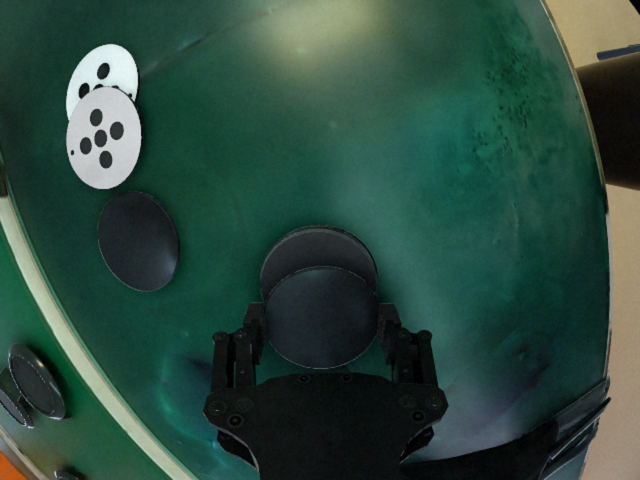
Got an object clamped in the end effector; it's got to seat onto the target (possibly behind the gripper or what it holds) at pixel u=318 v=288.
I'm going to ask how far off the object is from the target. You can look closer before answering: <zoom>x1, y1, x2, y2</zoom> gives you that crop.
<zoom>170, 220, 430, 480</zoom>
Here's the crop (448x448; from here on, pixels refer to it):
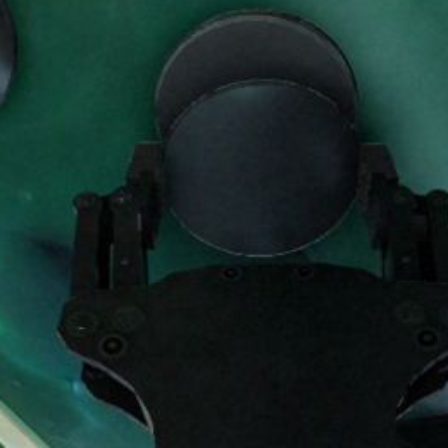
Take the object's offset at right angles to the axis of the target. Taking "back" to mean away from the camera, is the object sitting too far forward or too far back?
too far back
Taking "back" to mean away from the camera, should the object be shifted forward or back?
forward
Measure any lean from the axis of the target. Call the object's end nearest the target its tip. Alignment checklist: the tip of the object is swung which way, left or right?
left
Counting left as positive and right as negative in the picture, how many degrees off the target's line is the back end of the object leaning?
-5°
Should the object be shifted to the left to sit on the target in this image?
Yes
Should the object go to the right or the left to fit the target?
It should go to the left.
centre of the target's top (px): (255, 117)
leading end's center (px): (262, 172)
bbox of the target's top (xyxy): [154, 17, 358, 204]
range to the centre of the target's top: 17.0 cm
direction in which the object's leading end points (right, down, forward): [-0.04, -0.29, 0.96]
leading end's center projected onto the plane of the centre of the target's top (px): (262, 166)
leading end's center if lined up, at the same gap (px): (254, 123)
